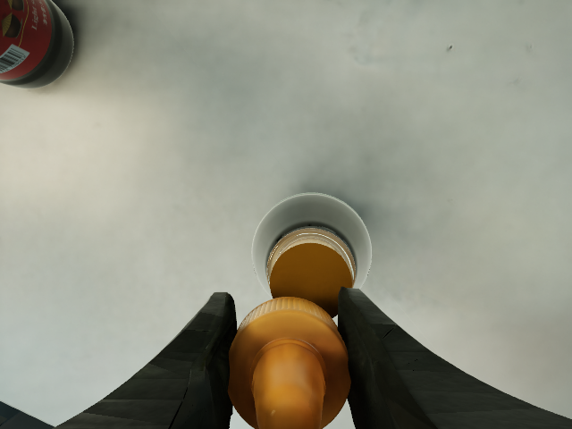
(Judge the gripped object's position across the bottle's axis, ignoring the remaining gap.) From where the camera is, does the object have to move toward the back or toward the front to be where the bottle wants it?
front
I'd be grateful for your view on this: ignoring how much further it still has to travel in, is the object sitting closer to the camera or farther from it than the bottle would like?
farther
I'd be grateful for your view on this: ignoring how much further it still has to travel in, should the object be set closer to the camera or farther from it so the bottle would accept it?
closer
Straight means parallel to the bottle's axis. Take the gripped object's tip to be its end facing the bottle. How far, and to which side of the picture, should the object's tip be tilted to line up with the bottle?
3° to the right
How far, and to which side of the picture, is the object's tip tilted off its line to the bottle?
3° to the left
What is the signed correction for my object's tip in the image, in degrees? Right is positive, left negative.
3°
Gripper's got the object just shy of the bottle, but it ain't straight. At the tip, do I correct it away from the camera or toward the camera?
Toward
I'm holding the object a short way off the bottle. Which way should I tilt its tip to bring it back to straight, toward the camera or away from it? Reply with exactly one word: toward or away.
toward
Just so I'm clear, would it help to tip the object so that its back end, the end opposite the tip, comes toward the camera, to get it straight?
No
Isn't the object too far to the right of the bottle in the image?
No
